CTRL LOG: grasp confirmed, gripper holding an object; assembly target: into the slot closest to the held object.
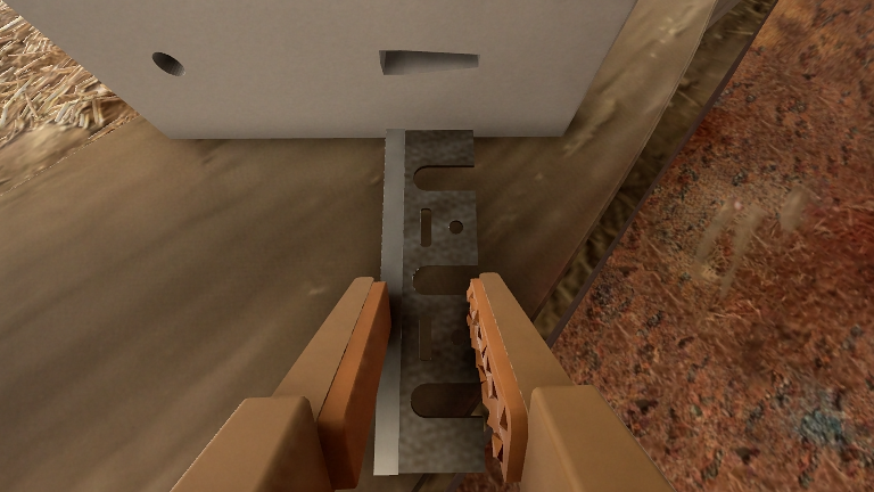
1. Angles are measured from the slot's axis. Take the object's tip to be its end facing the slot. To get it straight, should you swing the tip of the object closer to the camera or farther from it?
farther
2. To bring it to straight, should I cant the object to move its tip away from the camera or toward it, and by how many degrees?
Tip away from the camera, 9.9°
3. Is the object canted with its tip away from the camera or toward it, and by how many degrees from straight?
Tip toward the camera, 9.9°
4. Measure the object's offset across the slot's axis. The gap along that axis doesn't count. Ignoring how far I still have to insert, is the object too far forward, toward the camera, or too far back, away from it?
It's too far back.
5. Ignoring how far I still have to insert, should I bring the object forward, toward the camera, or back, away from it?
I should bring it forward.
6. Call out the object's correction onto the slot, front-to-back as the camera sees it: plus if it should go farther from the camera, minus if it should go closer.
-4.5 mm
